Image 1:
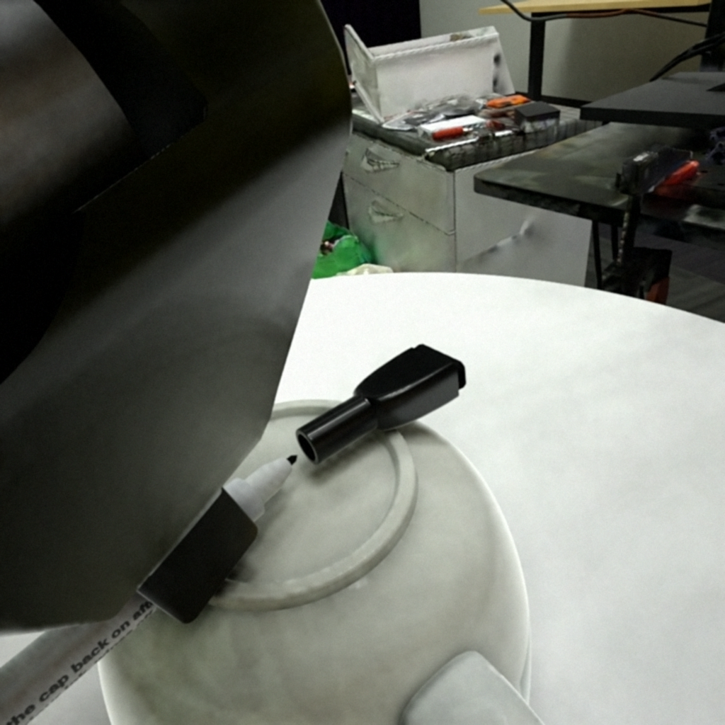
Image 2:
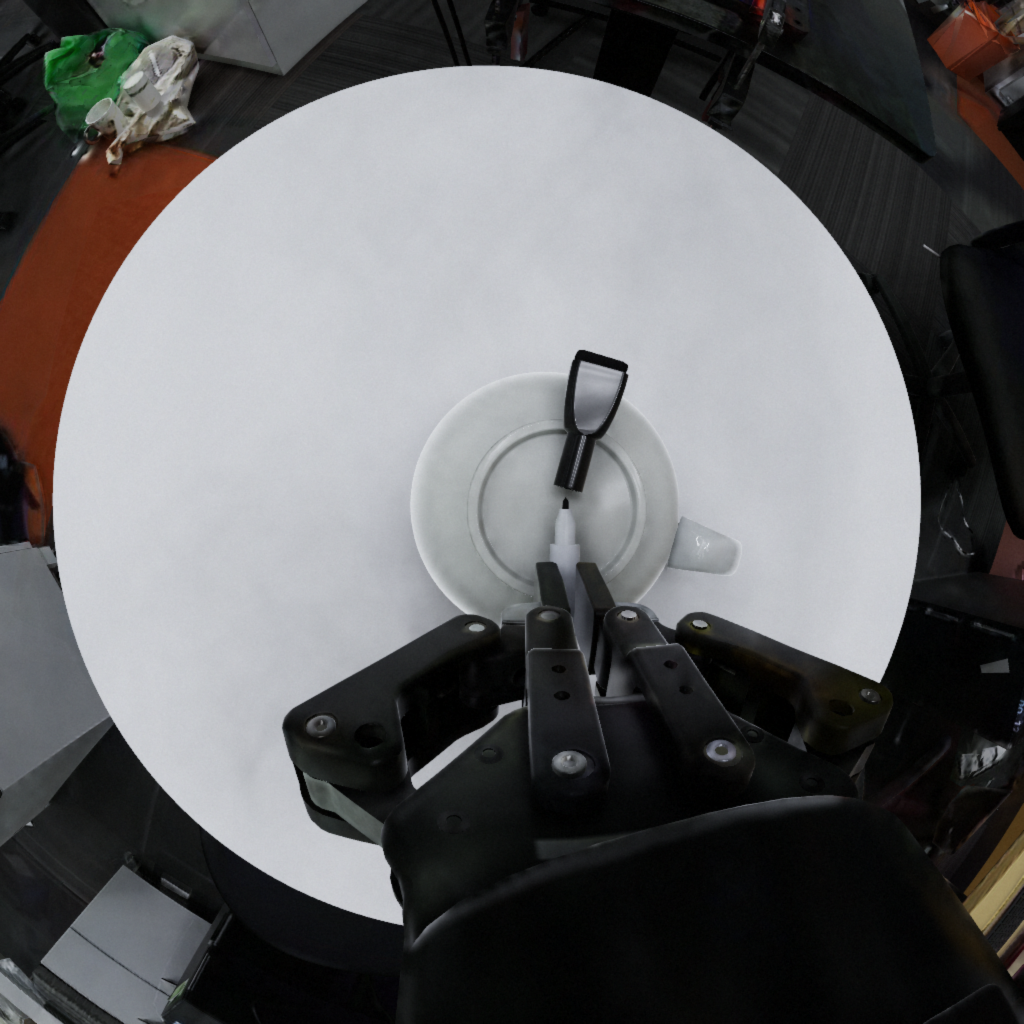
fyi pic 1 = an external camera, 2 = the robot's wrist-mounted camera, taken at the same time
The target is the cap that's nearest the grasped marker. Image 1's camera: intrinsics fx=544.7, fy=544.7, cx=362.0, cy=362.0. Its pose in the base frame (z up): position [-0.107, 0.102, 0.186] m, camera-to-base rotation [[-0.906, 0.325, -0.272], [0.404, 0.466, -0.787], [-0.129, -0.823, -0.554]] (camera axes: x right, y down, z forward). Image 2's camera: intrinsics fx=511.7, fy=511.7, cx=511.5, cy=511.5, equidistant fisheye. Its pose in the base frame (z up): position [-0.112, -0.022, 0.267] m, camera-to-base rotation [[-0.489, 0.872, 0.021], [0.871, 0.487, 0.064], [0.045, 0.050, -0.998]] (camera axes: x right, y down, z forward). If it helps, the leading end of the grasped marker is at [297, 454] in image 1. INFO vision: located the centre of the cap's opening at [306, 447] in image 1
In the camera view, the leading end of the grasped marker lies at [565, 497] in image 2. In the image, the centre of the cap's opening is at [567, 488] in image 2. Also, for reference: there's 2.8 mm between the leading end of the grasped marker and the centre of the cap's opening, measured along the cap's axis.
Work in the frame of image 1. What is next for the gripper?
Swing the grasped marker's rear end 8° toward the top of the picture and 12° further from the camera, pivoting on its leading end. Then guide it straight in.
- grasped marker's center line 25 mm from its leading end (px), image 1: [216, 523]
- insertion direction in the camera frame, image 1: [0.78, -0.43, 0.45]
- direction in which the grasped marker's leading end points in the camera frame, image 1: [0.61, -0.47, 0.64]
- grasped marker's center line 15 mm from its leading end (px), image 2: [564, 541]
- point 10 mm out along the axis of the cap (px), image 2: [559, 517]
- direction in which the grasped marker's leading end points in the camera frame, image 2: [0.01, -1.00, -0.01]
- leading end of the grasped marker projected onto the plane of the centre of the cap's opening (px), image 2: [567, 489]
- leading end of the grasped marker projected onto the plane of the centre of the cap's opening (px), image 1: [307, 448]
